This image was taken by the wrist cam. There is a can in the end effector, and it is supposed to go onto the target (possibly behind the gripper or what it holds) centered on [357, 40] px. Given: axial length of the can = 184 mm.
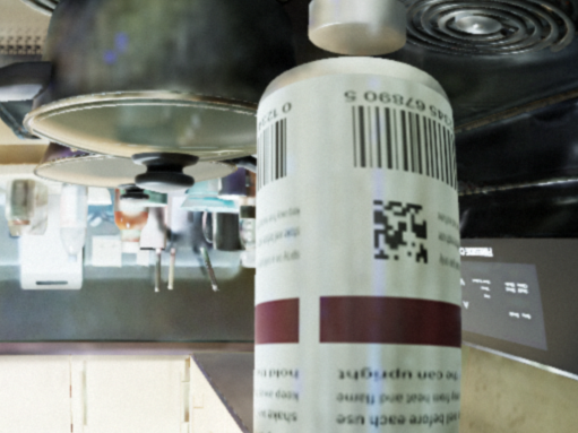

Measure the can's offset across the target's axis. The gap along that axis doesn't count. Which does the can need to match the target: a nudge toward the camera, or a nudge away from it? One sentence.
It needs a nudge toward the camera.

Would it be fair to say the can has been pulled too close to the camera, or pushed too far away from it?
pushed
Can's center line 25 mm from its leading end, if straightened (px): (351, 185)
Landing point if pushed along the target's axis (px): (354, 51)
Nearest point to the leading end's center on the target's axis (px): (356, 89)

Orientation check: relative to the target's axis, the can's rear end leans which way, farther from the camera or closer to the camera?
Closer

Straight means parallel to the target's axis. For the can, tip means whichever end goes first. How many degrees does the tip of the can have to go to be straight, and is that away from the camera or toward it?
9.7°, toward the camera
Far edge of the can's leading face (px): (354, 131)

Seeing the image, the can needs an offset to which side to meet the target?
The right

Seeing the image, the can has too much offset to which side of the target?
The left

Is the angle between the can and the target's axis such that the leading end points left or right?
Left

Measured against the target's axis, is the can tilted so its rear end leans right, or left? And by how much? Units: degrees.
3.1° right
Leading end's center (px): (354, 98)
